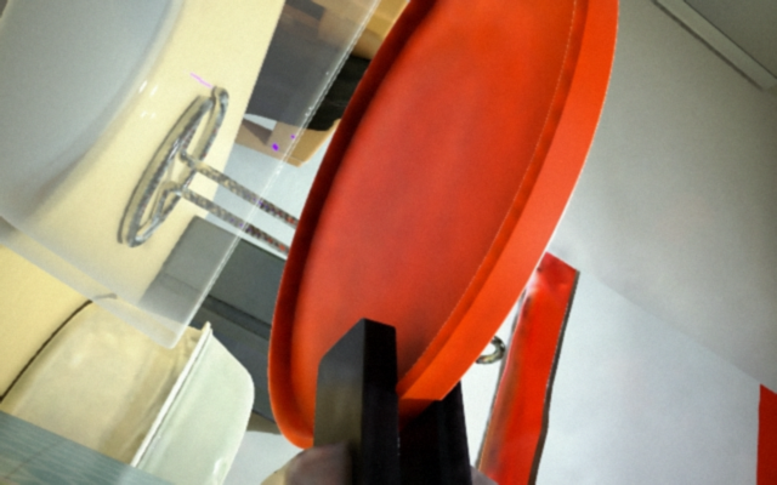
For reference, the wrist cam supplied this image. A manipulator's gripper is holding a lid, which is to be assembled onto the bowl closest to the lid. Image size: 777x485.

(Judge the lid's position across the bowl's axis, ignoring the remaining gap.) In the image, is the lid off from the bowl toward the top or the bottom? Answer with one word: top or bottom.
top
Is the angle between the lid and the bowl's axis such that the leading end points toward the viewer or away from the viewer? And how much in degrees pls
8.4° toward
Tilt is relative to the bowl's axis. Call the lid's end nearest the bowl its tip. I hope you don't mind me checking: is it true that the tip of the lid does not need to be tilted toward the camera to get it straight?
Yes
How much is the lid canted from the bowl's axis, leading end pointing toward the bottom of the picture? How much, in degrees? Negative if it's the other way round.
6.6
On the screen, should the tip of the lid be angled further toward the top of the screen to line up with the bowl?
Yes
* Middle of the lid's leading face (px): [375, 167]
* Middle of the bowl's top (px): [294, 145]
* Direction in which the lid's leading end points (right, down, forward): [-0.86, -0.36, -0.36]
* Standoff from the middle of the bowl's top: 23.4 mm
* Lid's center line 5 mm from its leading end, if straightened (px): [389, 176]
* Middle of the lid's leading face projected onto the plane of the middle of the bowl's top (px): [306, 124]
